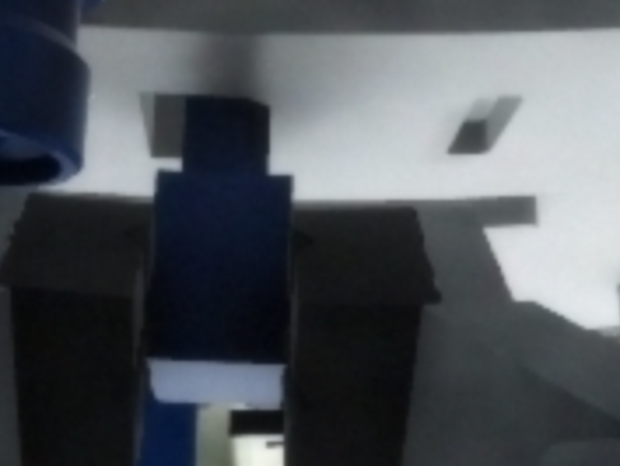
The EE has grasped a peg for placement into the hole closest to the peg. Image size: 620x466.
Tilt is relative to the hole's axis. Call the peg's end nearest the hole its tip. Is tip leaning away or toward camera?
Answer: away

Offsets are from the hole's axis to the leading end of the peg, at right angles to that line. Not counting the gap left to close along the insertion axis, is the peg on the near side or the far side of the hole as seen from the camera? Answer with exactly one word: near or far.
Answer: near

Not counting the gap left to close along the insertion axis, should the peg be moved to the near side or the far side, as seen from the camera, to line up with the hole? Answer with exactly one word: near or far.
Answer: far

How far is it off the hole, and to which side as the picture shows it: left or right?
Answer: 3.0 mm to the right

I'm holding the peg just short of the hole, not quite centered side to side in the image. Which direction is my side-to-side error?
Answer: Rightward.
